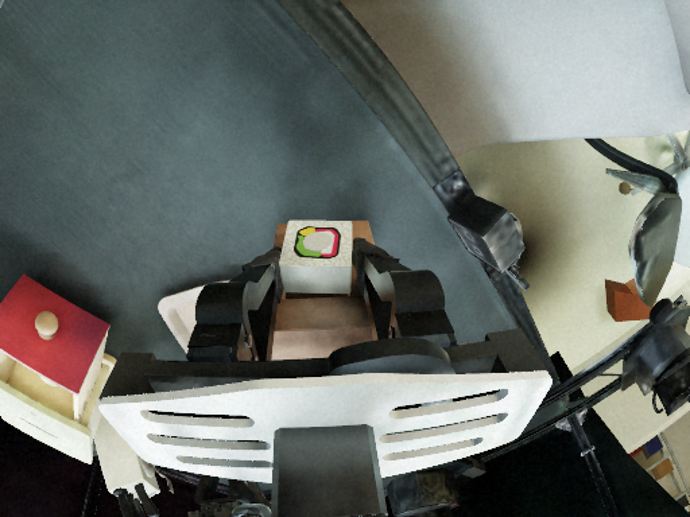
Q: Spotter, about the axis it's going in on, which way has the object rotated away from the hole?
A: Clockwise
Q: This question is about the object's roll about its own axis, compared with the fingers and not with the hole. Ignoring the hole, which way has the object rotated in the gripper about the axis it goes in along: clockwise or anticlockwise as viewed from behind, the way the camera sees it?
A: clockwise
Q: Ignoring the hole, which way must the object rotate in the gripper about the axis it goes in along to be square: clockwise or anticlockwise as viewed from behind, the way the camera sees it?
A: anticlockwise
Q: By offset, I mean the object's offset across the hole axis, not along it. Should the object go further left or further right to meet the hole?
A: left
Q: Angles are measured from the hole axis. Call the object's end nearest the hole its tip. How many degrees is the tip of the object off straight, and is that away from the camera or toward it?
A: 8°, away from the camera
